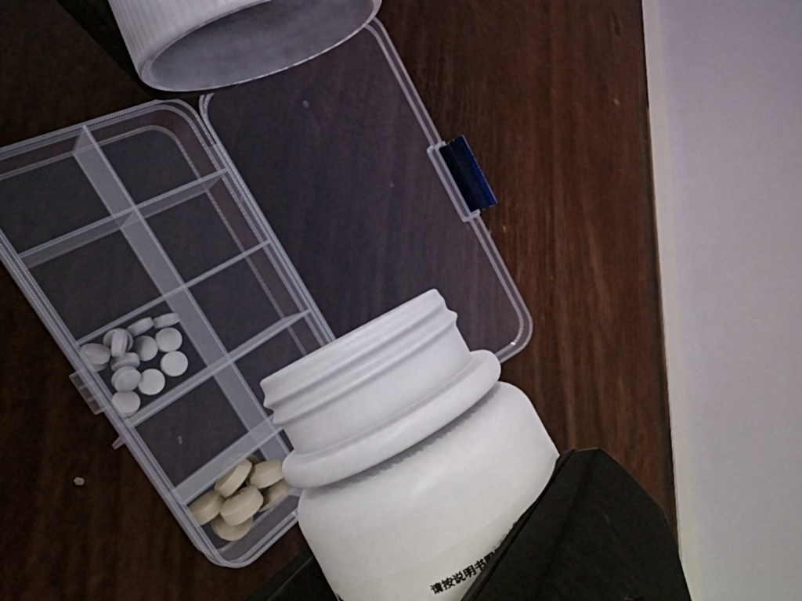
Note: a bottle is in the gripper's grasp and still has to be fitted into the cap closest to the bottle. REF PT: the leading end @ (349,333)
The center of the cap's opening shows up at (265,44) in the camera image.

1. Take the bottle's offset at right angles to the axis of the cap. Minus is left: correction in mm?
2.7 mm
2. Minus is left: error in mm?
-2.7 mm
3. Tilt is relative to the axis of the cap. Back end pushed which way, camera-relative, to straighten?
Away from the camera.
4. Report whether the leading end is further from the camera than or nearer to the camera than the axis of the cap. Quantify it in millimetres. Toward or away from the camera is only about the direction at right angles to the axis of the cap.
1.7 mm nearer
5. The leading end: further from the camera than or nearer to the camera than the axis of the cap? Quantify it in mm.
1.7 mm nearer
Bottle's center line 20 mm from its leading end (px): (424,472)
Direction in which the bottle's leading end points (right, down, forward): [-0.47, -0.88, 0.00]
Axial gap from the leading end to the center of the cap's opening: 36.0 mm
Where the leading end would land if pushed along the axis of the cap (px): (241,48)
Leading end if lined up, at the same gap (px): (368,323)
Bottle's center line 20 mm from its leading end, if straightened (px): (402,470)
